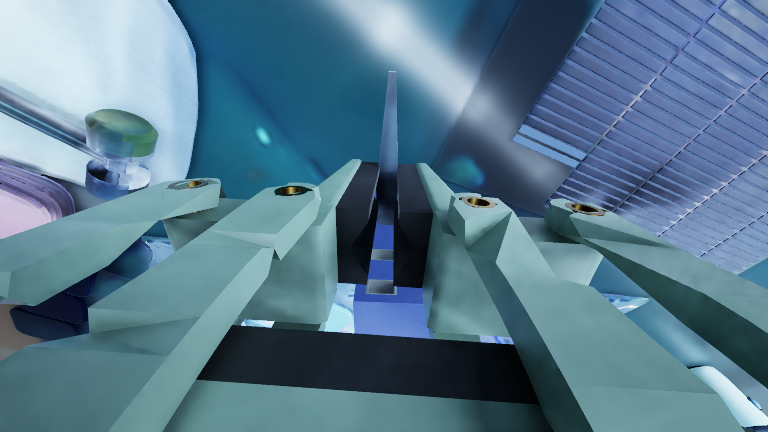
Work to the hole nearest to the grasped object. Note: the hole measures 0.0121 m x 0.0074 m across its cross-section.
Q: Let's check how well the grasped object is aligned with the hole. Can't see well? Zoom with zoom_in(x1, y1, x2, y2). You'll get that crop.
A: zoom_in(310, 160, 440, 290)
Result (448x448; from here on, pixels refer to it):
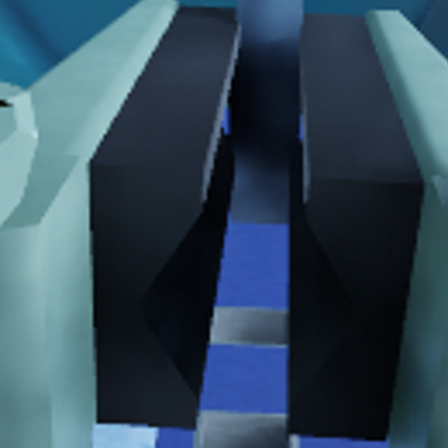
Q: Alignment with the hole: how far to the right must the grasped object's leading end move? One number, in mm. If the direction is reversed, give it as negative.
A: -0.7
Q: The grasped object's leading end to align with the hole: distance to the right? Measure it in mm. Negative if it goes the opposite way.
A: -0.7
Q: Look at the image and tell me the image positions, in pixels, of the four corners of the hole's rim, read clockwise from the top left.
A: (211, 308), (288, 311), (289, 344), (208, 341)
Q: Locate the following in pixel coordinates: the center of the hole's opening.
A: (249, 326)
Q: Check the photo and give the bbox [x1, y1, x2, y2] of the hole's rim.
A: [208, 308, 289, 344]
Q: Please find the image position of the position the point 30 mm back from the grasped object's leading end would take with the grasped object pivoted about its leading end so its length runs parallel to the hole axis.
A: (271, 5)
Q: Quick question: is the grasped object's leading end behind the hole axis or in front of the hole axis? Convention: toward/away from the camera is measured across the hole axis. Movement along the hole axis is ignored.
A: In front
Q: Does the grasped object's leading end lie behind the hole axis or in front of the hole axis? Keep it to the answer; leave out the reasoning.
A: In front
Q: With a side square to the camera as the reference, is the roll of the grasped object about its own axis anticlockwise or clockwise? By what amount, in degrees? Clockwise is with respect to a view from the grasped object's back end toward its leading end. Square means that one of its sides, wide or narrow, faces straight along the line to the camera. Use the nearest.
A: Clockwise, 1.0 degrees
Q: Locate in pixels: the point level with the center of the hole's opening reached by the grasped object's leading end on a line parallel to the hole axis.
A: (253, 336)
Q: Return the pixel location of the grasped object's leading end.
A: (260, 214)
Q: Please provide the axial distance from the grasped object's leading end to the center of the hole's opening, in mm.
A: 22.8 mm
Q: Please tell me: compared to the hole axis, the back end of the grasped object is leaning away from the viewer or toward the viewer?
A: Toward
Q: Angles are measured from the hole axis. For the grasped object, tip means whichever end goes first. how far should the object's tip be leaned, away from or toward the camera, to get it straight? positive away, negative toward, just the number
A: -5.0°
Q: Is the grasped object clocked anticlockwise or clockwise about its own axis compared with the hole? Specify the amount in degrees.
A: Clockwise, 1.9 degrees
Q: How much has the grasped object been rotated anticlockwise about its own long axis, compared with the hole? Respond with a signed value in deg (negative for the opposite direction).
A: -1.9
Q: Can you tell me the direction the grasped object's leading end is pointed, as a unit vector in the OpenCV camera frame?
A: [-0.03, 0.78, 0.63]
